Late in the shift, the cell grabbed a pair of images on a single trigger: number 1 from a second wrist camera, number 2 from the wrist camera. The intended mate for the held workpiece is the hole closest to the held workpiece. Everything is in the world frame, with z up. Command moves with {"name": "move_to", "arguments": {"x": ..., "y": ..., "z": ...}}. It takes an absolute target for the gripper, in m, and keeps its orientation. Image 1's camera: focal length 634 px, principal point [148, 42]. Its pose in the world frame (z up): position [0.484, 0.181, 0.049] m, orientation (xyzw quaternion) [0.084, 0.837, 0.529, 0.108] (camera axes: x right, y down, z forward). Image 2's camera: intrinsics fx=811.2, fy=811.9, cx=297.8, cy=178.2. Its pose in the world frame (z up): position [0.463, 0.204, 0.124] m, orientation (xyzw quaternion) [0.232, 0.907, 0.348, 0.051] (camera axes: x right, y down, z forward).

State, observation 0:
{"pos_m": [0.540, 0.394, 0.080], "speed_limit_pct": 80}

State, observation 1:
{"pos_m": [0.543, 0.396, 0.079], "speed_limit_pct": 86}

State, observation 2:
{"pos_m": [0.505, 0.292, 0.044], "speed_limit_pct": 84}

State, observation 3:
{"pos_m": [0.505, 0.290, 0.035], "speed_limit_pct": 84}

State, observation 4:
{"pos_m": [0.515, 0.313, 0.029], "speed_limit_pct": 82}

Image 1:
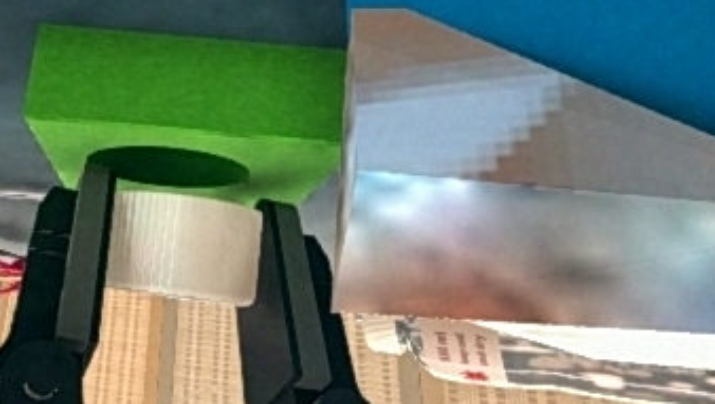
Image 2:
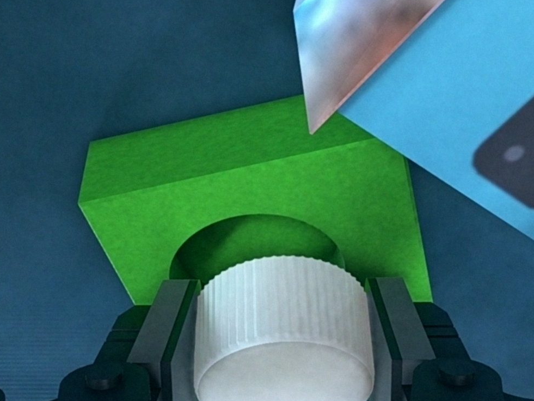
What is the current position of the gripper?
[0.515, 0.313, 0.029]

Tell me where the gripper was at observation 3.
[0.505, 0.290, 0.035]

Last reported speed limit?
82%
